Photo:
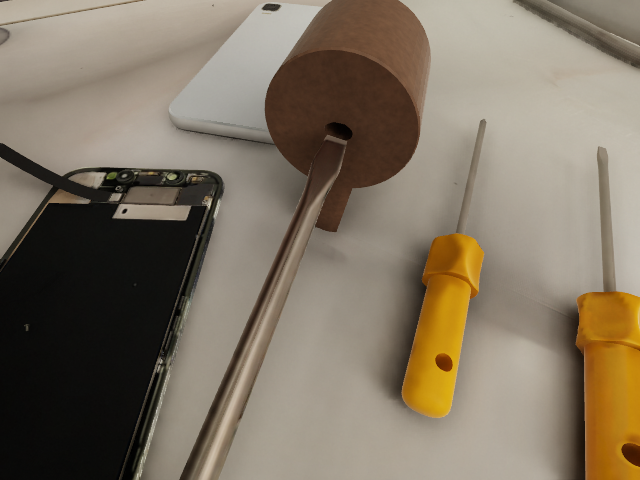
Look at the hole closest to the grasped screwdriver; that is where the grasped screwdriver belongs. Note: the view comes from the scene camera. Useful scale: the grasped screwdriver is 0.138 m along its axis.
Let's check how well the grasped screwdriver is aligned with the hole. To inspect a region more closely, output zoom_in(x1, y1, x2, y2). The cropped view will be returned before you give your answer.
zoom_in(270, 90, 400, 220)
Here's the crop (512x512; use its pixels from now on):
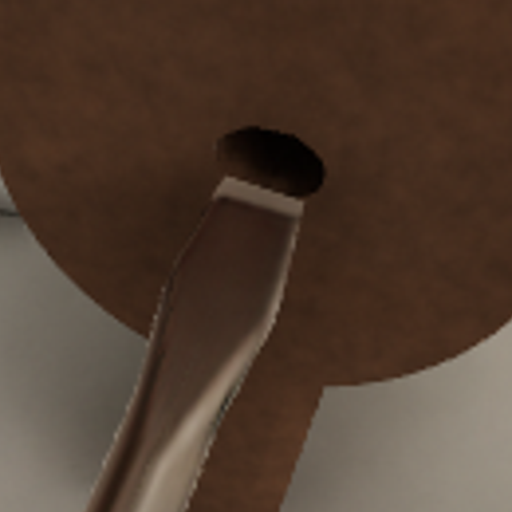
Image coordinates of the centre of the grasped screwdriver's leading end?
(263, 192)
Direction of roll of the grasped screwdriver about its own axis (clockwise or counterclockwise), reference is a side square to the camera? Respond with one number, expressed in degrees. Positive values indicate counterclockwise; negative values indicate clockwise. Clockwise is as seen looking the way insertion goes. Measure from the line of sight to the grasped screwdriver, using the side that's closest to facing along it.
6
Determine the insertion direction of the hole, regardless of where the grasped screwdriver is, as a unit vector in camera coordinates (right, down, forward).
[0.27, -0.79, 0.56]
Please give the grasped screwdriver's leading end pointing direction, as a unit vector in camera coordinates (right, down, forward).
[0.29, -0.81, 0.51]
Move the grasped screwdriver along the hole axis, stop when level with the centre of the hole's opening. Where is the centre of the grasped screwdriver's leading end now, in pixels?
(276, 160)
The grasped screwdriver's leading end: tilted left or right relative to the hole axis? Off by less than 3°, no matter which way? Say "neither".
neither
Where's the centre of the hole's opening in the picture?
(268, 164)
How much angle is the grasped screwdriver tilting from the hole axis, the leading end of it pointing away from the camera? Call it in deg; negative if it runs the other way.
-3
